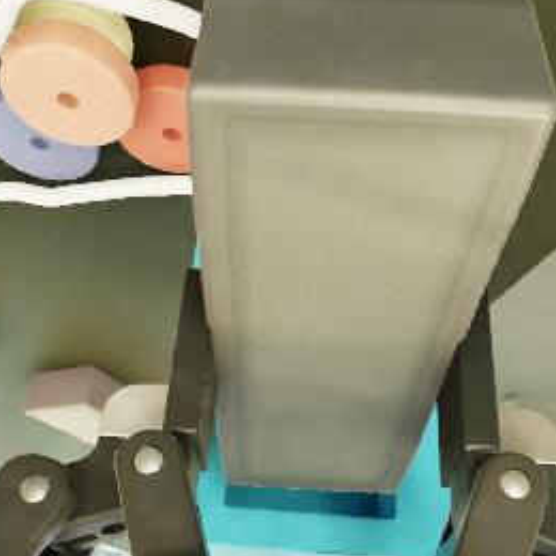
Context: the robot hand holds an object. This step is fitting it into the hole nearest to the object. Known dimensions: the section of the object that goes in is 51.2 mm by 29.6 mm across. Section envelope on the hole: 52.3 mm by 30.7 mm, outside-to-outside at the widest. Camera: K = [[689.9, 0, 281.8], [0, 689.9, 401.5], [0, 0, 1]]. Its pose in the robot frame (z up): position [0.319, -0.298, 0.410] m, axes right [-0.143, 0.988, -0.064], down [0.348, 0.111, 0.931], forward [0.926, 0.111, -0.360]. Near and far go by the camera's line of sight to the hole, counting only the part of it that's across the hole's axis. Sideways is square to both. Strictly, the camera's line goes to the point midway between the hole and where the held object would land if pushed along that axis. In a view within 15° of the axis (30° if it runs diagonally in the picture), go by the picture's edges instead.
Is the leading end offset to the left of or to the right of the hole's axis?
Left
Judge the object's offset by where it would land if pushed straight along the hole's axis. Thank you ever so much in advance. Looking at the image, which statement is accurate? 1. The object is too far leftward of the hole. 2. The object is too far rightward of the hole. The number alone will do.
1
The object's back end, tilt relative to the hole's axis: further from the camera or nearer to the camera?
Further
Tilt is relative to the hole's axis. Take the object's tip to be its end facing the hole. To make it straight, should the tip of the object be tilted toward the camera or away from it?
The tip should be tilted 8° away from the camera.
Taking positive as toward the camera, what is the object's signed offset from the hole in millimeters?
-2.7 mm
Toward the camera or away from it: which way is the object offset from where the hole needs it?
Away
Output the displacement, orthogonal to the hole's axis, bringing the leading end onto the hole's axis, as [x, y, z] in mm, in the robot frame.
[-0.1, 1.3, 3.4]
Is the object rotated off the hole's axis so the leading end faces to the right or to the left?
Right
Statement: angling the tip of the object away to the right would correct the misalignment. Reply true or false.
false
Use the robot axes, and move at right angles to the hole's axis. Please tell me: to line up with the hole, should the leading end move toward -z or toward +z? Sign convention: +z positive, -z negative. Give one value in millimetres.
+3.4
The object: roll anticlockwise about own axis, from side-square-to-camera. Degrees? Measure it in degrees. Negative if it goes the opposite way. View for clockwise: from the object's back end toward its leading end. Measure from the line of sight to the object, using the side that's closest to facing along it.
+6
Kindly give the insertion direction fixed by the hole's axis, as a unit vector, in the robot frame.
[1.00, 0.05, 0.00]
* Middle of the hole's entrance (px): (312, 463)
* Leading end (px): (311, 446)
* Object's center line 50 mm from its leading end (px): (326, 348)
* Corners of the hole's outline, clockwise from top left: (231, 409), (396, 424), (396, 520), (222, 506)
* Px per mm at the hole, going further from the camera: 3.1
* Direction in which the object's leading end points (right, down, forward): [-0.03, 0.52, 0.85]
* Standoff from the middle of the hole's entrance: 6.6 mm
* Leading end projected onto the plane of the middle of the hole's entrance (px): (309, 452)
